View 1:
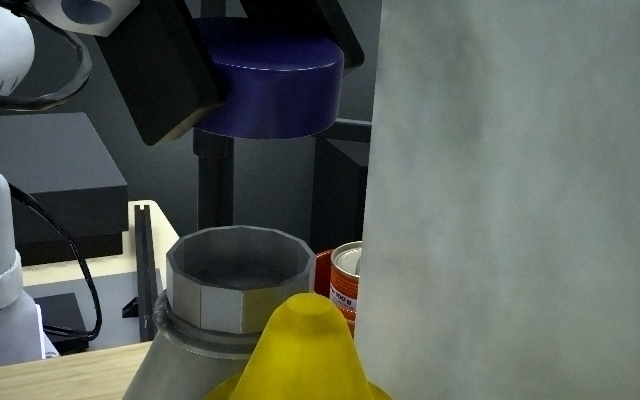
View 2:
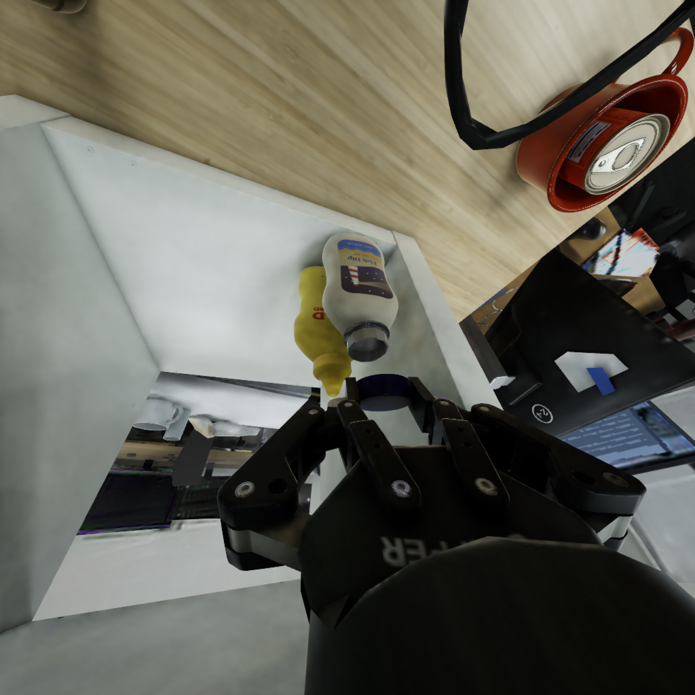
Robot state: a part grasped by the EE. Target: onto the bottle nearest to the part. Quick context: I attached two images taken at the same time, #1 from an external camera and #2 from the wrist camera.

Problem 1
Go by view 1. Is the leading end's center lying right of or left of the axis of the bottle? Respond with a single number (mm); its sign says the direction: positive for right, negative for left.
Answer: +0.5

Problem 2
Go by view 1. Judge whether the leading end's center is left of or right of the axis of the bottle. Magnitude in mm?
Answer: 0.5 mm right

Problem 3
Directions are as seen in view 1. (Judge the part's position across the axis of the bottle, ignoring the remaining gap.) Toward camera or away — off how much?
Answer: 5.9 mm away from the camera.

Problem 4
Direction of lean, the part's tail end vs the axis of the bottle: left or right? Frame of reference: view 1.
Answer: right

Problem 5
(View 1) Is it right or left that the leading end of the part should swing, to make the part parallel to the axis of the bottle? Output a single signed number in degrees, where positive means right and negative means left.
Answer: +4

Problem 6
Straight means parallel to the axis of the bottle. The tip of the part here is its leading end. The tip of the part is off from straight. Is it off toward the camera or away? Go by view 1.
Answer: away

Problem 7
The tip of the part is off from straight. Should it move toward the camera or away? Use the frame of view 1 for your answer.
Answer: toward
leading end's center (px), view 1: [248, 103]
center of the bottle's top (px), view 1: [242, 254]
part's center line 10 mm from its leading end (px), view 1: [252, 60]
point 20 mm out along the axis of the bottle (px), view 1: [243, 173]
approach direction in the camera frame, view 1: [-0.06, 0.93, 0.36]
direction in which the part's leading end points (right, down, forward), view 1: [-0.13, 0.88, 0.46]
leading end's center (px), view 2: [381, 384]
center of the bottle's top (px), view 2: [368, 350]
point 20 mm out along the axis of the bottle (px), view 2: [371, 371]
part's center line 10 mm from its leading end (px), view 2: [382, 398]
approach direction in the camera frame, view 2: [-0.07, -0.78, 0.62]
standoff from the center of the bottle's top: 34.4 mm
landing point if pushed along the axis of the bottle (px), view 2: [374, 347]
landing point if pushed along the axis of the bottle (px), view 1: [244, 243]

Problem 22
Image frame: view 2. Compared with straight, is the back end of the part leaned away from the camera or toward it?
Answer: Away from the camera
